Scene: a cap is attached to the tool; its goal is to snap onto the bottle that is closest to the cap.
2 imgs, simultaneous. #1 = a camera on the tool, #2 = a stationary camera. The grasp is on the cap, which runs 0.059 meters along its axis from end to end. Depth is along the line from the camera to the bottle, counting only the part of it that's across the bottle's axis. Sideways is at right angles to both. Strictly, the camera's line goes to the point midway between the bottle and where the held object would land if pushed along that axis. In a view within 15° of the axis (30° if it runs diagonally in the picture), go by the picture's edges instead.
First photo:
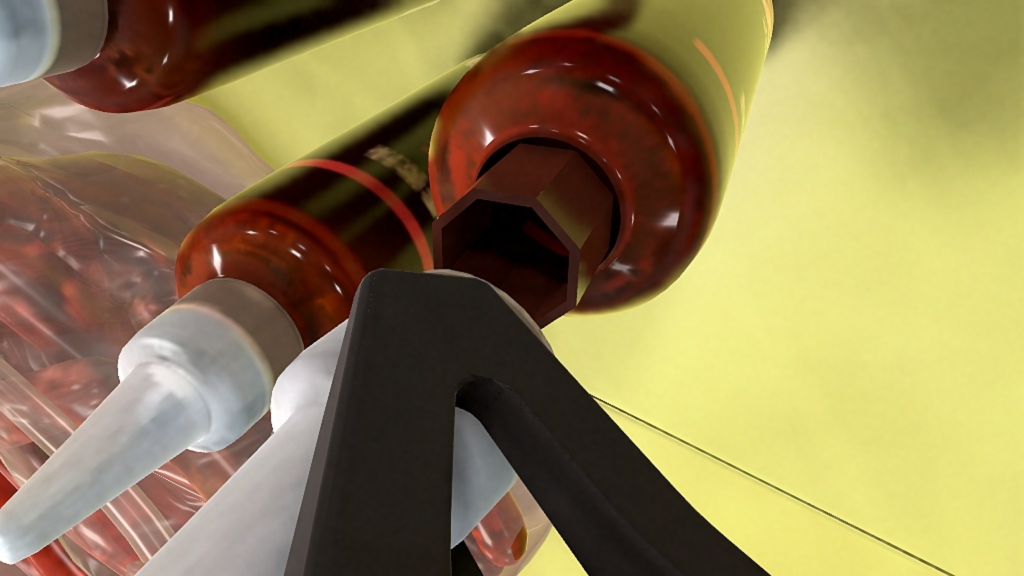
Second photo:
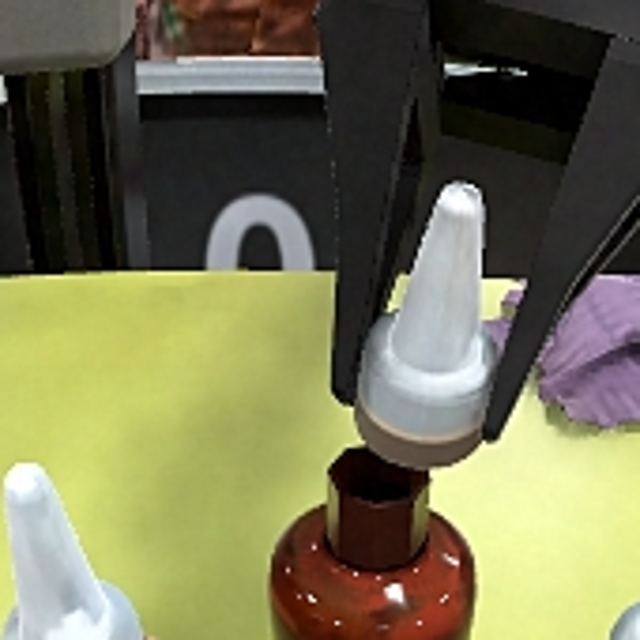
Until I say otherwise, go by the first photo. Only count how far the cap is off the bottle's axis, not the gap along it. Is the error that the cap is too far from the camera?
Yes

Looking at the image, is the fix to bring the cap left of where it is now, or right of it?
The fix is to bring it left.

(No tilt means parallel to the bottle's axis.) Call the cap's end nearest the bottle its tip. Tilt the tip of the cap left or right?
Left

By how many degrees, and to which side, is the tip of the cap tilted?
10° to the right
